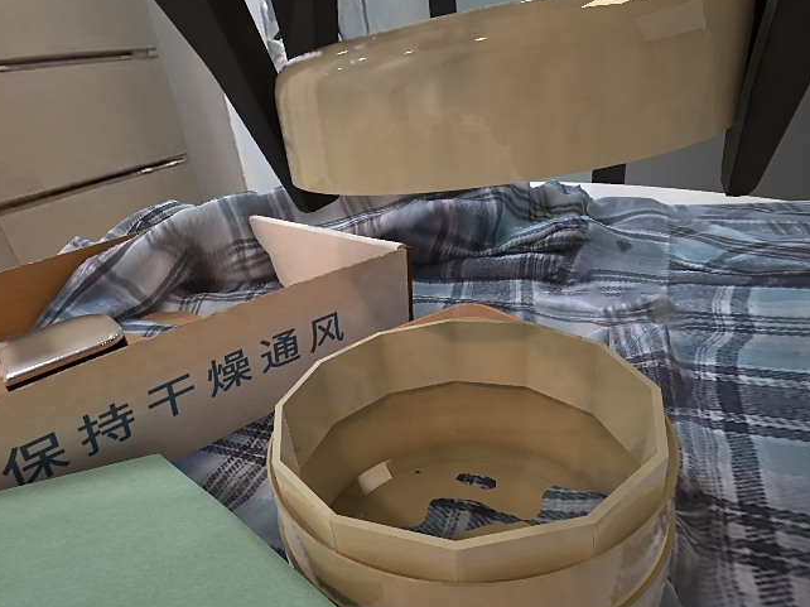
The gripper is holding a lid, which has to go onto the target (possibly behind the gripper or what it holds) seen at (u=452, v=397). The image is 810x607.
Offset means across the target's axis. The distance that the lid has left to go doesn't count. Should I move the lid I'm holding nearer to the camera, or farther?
I should move it nearer.
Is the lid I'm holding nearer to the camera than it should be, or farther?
It's farther than it should be.
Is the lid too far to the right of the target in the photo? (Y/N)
Y
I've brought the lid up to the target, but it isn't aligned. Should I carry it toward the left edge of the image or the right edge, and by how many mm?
The left edge, 9 mm
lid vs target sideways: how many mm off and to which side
9 mm, right
